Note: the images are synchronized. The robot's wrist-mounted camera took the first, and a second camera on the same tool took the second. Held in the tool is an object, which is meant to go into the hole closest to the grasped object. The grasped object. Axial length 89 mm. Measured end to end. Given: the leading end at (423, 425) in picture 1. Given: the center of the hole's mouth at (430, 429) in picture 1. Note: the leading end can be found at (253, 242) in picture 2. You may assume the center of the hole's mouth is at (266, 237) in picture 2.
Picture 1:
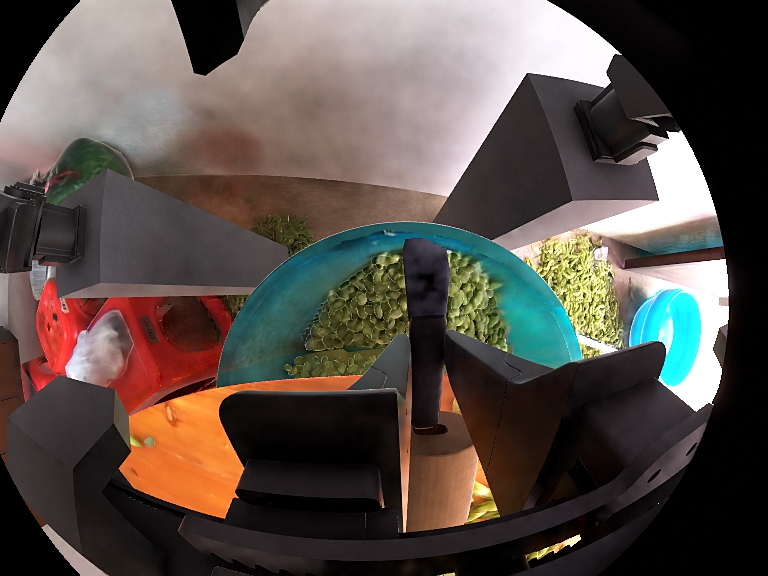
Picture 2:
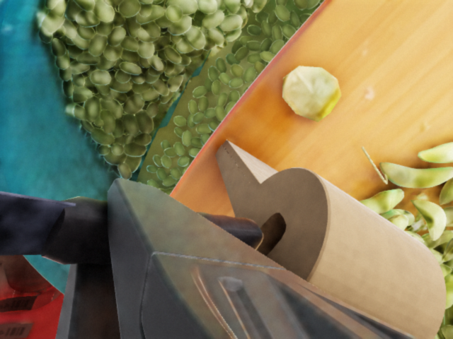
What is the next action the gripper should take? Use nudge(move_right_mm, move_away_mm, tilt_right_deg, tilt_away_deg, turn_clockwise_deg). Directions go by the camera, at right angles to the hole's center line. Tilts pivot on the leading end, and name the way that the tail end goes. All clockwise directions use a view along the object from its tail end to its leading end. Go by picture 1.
nudge(3.2, 0.6, -1, 24, 0)
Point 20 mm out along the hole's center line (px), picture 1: (432, 391)
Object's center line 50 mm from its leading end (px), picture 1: (427, 340)
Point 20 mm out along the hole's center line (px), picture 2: (213, 210)
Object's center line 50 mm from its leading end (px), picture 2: (104, 231)
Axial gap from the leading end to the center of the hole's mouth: 2.5 mm
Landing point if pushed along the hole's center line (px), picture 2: (259, 245)
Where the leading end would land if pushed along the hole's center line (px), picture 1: (423, 429)
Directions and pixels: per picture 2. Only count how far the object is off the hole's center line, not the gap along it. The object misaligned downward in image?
Yes
